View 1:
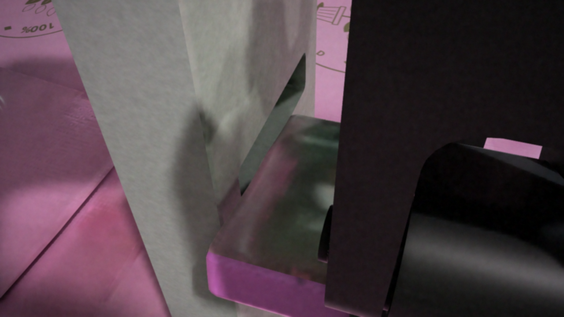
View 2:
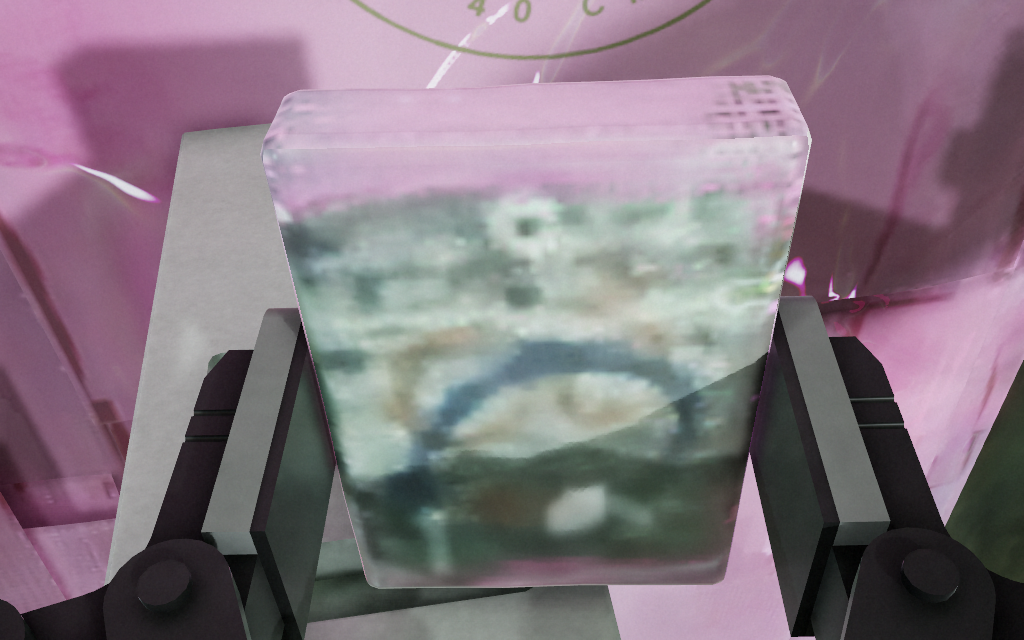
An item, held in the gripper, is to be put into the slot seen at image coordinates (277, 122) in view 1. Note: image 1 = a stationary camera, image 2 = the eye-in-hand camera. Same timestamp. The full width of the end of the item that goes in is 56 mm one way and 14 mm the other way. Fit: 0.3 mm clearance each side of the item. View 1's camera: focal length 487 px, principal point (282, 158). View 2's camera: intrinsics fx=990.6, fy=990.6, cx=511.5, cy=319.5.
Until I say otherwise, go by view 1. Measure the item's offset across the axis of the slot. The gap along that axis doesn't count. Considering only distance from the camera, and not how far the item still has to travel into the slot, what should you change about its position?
Move it farther from the camera
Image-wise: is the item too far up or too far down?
Too far down
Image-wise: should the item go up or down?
Up
